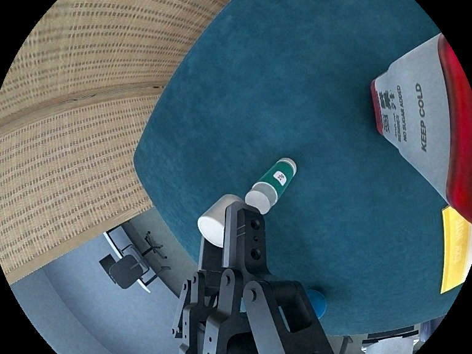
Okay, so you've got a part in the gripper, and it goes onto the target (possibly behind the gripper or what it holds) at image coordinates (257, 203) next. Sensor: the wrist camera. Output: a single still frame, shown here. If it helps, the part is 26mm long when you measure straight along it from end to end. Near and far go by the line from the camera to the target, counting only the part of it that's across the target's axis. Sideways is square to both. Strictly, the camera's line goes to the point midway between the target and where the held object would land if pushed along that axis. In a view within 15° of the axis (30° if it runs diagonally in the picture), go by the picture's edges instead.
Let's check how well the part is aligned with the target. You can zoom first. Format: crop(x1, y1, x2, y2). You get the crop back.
crop(180, 150, 280, 250)
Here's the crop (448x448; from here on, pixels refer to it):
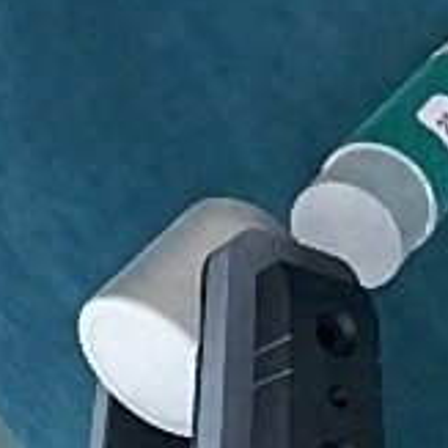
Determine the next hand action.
Swing the part's tail end 3.0° left, pivoting on its leading end. Move the part 8.7 mm right and 0.6 mm away from the camera. Then push it straight on.
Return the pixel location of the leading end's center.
(245, 265)
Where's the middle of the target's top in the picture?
(344, 238)
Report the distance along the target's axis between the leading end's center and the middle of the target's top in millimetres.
21.4 mm
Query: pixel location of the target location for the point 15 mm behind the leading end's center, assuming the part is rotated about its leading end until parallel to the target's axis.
(189, 319)
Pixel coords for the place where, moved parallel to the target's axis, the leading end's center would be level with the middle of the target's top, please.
(309, 202)
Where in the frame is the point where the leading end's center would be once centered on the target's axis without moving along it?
(284, 305)
